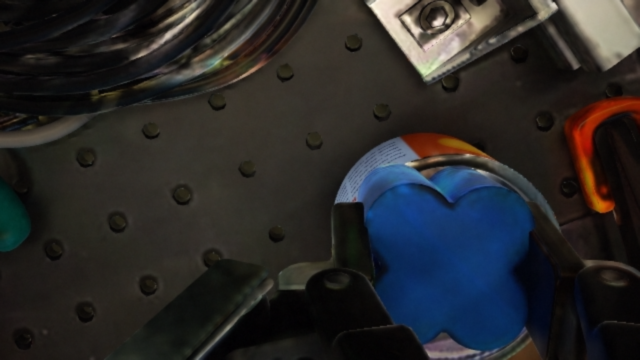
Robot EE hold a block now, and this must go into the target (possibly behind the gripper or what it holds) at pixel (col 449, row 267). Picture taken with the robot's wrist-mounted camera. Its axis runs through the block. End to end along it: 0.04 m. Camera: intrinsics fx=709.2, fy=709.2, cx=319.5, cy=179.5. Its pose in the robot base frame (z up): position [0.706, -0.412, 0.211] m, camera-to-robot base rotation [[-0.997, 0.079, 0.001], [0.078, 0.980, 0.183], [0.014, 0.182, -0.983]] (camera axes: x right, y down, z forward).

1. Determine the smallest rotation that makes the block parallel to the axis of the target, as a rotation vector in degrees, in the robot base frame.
[-3, -1, 0]
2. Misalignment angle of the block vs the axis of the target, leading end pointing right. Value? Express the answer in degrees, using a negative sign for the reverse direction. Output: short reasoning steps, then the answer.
Leading end at (423, 231)
30 mm back along its center line: (441, 258)
If it were straight, that would be at (444, 264)
The difference has a component of 3.3 px left
At about 4.33 px/mm, that's 3.3 / 4.33 = 0.8 mm
Its back end leans asin(0.8 / 30) = 2° that way, so its leading end points right
Final answer: 2
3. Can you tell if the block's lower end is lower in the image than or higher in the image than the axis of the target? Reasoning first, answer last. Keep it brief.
Leading end at (423, 231), target at (449, 267)
Gap along the axis ≈ 3.6 mm
Pushed straight in, it lands at (421, 228)
Its miss has a component of 39.9 px up in the image
Scale that way ≈ 3.47 px/mm
Offset = 39.9 / 3.47 = 11.5 mm
Final answer: higher
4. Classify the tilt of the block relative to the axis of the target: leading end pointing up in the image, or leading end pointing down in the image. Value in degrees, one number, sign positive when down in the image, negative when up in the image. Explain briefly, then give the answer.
Leading end at (423, 231)
30 mm back along its center line: (441, 258)
If it were straight, that would be at (444, 264)
The difference has a component of 6.2 px up in the image
At about 4.18 px/mm, that's 6.2 / 4.18 = 1.5 mm
Its back end leans asin(1.5 / 30) = 3° that way, so its leading end points down in the image
Final answer: 3
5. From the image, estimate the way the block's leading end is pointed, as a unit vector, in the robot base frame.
[-0.02, 0.05, -1.00]
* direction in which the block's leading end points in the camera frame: [0.01, -0.13, 0.99]
